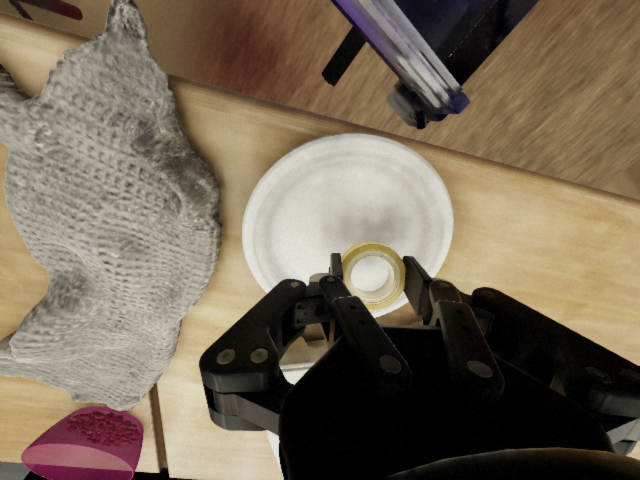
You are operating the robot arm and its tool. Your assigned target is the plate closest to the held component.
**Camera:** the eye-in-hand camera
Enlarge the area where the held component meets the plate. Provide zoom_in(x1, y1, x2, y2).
zoom_in(150, 40, 530, 420)
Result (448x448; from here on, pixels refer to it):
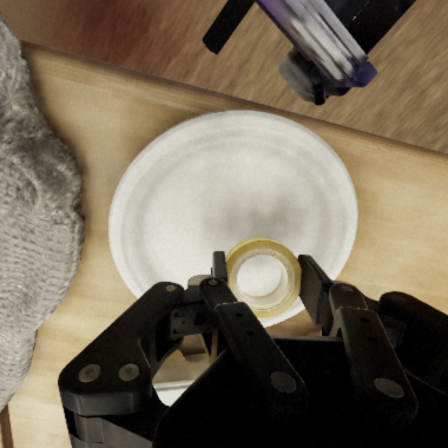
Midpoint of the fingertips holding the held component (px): [259, 266]
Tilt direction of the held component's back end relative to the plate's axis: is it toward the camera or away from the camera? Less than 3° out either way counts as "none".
Toward
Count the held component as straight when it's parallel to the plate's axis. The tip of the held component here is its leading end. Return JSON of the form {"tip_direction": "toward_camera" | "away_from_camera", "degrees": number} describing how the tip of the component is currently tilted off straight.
{"tip_direction": "away_from_camera", "degrees": 21}
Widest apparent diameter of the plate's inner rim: 228 px
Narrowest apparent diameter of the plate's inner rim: 197 px
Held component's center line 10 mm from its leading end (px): [260, 278]
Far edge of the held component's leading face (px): [268, 307]
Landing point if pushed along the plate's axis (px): [254, 264]
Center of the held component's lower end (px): [257, 273]
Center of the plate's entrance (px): [233, 246]
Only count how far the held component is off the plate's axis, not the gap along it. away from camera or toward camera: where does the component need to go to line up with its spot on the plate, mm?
toward camera, 17.1 mm
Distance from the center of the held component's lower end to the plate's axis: 19.5 mm
